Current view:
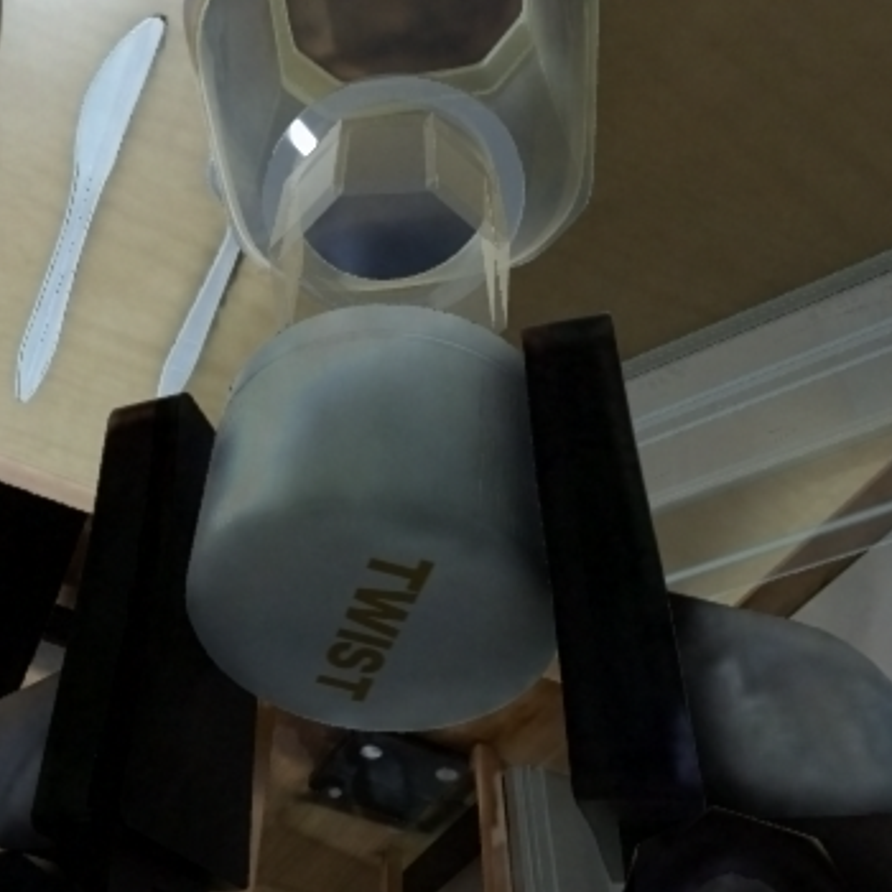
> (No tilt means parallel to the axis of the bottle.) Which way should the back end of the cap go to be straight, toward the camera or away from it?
Toward the camera, by 3°.
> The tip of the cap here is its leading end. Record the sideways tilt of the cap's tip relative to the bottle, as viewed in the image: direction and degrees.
Right, 3°
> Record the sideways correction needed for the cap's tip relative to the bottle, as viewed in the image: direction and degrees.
Left, 3°
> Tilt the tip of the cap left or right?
Left
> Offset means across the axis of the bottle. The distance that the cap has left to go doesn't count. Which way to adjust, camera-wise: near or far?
Near.
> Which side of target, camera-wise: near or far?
Far.
